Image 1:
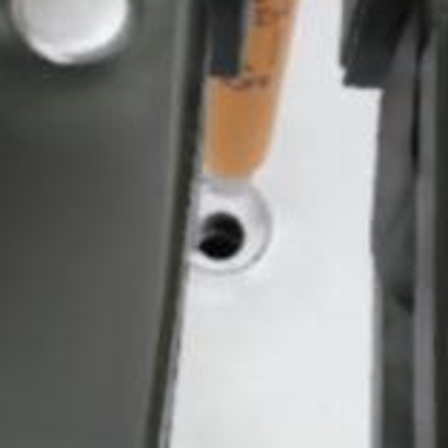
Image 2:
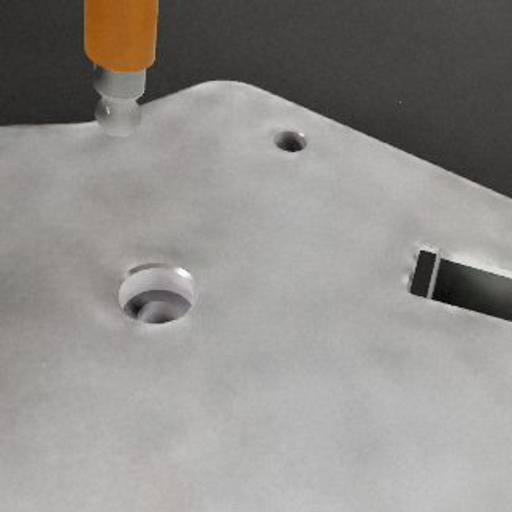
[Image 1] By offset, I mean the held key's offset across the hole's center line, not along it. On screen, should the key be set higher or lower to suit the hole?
higher
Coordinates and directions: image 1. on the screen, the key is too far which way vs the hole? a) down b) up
a
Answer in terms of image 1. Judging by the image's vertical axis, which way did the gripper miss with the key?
Down
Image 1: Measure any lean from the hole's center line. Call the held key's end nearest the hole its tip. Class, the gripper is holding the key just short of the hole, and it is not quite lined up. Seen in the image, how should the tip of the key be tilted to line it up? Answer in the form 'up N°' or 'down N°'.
up 5°
